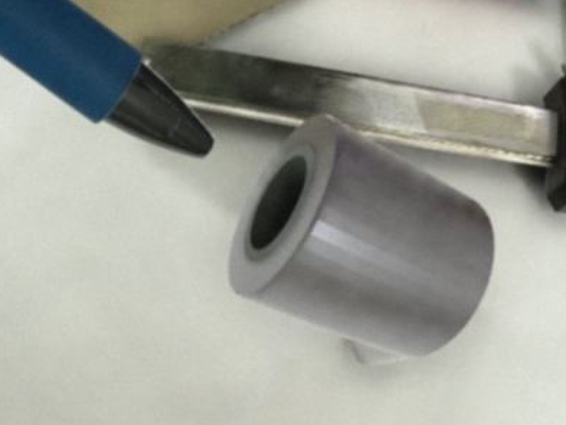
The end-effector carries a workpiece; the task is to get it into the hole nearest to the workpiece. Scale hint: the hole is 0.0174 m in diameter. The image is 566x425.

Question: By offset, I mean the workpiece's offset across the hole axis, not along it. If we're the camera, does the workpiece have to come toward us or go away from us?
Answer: away from us

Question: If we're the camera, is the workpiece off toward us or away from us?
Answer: toward us

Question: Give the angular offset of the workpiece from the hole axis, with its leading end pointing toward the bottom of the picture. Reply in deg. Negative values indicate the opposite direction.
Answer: 4

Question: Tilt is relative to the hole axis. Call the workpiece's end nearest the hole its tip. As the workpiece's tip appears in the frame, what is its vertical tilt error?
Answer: Tip tilted down

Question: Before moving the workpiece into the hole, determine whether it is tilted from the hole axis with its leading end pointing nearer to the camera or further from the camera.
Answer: Further

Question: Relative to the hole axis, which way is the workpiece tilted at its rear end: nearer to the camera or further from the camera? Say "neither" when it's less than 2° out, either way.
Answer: Nearer
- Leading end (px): (207, 148)
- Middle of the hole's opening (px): (277, 201)
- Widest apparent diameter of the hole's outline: 105 px
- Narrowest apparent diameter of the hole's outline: 35 px
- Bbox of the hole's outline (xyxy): [250, 155, 306, 249]
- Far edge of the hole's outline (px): (263, 194)
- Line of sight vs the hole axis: 71°
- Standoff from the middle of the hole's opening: 15.6 mm
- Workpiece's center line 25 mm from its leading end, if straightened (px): (56, 58)
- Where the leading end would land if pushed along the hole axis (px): (297, 197)
